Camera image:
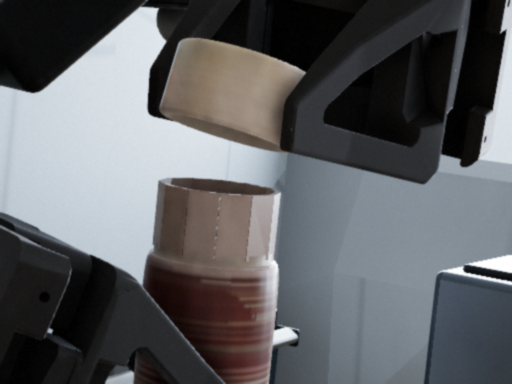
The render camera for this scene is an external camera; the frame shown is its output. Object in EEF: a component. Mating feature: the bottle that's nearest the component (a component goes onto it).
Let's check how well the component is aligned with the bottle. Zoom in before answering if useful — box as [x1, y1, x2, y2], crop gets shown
[100, 0, 350, 250]
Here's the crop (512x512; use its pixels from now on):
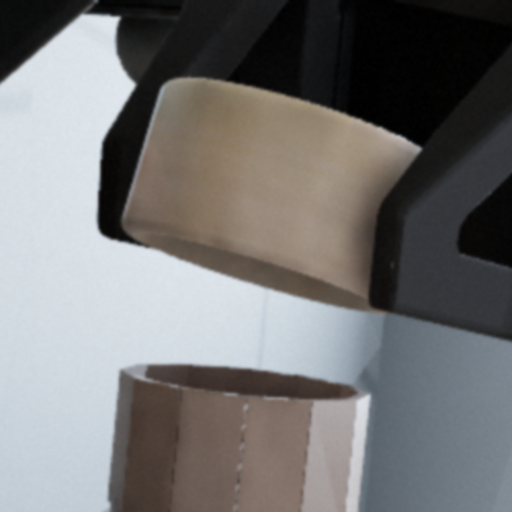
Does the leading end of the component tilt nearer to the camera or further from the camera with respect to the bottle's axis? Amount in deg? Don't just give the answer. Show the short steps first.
If it were straight, the component would be seen about 86° from end-on
It's seen about 95° from end-on
Its rear end leans 95 - 86 = 9° further from the camera, so its leading end points nearer to the camera
Answer: nearer, 9°
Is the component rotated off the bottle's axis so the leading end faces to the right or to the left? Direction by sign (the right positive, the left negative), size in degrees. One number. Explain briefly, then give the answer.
Leading end at (257, 274)
20 mm back along its center line: (300, 134)
If it were straight, that would be at (271, 127)
The difference has a component of 29.4 px to the right
At about 7.35 px/mm, that's 29.4 / 7.35 = 4.0 mm
Its rear end leans asin(4.0 / 20) = 12° that way, so its leading end points to the left
Answer: -12
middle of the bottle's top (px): (245, 380)
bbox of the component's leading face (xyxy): [118, 229, 396, 317]
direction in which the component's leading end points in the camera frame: [-0.29, 0.96, -0.05]
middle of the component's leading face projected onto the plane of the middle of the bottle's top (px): (247, 381)
